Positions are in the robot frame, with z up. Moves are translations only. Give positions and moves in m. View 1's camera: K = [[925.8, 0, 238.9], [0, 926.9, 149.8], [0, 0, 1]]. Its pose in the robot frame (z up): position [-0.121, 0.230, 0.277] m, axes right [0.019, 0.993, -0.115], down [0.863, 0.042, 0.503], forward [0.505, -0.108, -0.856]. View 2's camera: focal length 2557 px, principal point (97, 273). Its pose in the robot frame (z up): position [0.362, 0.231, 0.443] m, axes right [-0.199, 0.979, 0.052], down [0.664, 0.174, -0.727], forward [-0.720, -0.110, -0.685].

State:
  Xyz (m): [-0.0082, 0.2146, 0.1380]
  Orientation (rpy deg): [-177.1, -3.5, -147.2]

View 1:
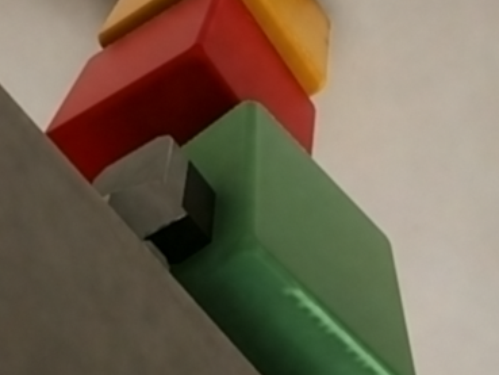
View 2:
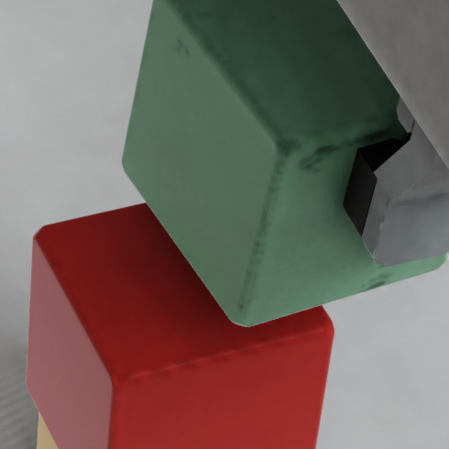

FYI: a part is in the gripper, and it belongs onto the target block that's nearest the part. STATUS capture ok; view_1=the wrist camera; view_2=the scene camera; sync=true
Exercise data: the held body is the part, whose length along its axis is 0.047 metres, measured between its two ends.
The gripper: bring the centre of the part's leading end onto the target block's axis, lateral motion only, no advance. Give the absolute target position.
[-0.0092, 0.1967, 0.1380]
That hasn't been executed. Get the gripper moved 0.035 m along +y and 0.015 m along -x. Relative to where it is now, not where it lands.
[-0.0150, 0.0350, 0.0000]
